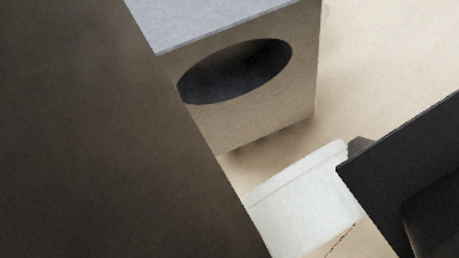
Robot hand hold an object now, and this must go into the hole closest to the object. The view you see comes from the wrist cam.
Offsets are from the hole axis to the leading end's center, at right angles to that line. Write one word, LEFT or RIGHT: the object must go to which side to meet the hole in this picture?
LEFT
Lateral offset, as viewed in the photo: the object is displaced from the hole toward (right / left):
Right
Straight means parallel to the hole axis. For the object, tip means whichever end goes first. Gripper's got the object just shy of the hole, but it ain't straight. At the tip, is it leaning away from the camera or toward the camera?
Toward
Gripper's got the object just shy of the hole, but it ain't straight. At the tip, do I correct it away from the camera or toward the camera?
Away
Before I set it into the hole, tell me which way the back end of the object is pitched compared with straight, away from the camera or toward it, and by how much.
Away from the camera by 6.7°
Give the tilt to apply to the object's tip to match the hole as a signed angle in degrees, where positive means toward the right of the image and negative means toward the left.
+6.9°
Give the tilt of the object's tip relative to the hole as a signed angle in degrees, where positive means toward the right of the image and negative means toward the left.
-6.9°
